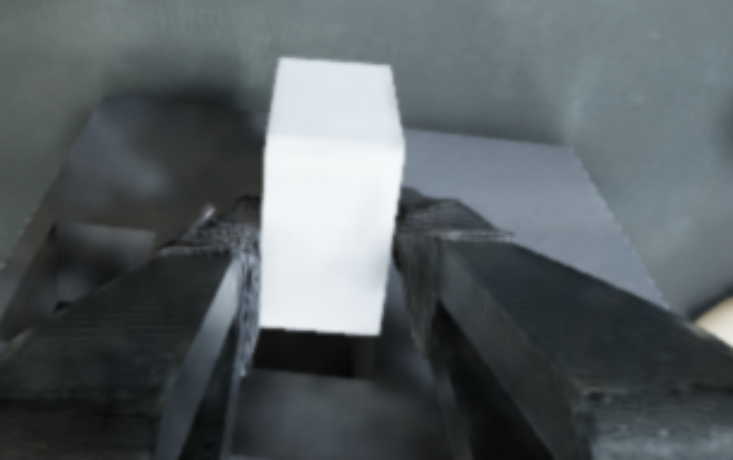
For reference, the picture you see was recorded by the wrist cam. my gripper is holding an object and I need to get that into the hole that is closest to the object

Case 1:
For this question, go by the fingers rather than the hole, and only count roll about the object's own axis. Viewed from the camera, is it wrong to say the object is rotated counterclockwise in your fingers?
Yes

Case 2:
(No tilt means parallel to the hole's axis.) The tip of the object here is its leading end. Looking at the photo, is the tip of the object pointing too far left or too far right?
It's pointing too far right.

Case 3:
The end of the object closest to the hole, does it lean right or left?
It leans right.

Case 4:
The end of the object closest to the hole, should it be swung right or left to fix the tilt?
It should be swung left.
